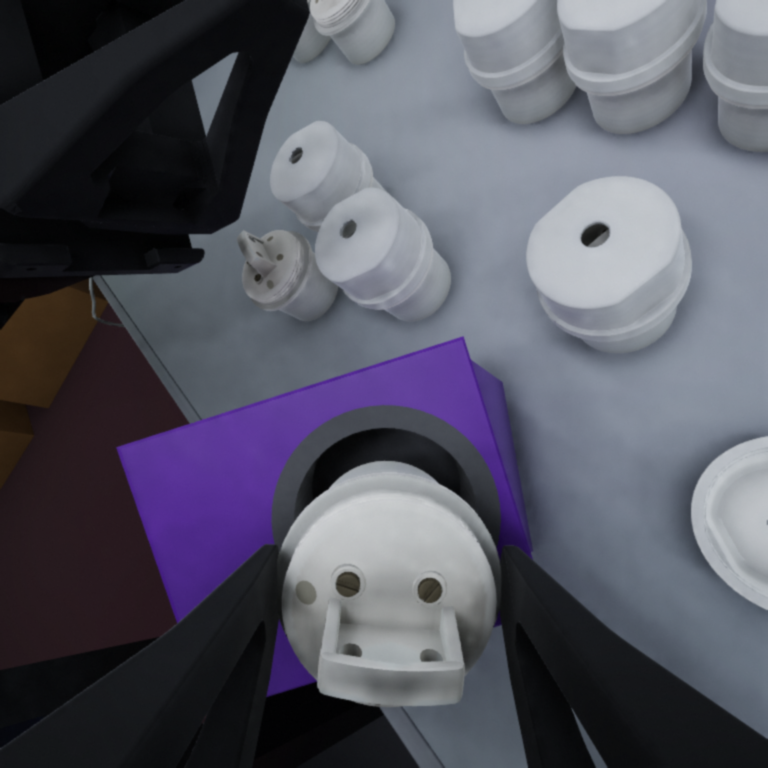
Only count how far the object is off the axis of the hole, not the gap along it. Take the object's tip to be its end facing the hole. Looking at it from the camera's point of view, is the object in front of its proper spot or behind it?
behind

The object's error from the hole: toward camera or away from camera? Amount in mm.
Away from camera, 2.6 mm.
